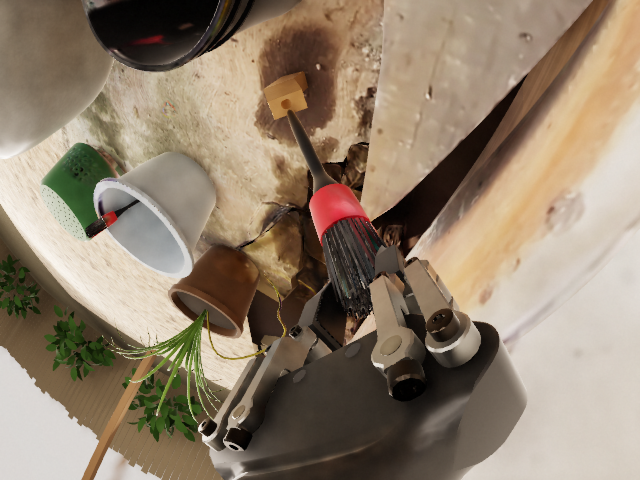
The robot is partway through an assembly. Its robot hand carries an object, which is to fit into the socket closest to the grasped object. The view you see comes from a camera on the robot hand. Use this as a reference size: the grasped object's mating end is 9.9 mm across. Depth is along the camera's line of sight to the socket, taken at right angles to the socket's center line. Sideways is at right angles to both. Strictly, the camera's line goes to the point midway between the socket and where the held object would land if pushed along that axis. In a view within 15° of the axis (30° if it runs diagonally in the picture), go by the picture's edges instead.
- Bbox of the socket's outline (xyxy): [280, 99, 291, 109]
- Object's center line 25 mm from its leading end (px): (294, 121)
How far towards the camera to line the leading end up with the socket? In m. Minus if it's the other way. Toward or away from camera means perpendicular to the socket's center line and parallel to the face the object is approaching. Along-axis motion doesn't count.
0.007
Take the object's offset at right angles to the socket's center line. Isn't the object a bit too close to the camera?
No
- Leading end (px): (289, 111)
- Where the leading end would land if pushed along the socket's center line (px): (288, 109)
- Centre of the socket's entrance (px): (286, 104)
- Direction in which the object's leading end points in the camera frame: [-0.27, -0.74, 0.62]
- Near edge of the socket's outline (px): (284, 99)
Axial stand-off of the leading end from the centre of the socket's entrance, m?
Unclear from this far: probably 0.000 to 0.032 m. A closer look would help.
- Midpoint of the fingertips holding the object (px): (362, 261)
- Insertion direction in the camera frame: [-0.25, -0.70, 0.67]
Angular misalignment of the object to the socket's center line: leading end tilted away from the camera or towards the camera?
Towards
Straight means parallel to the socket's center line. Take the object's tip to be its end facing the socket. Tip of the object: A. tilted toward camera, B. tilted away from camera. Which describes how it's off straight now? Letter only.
A
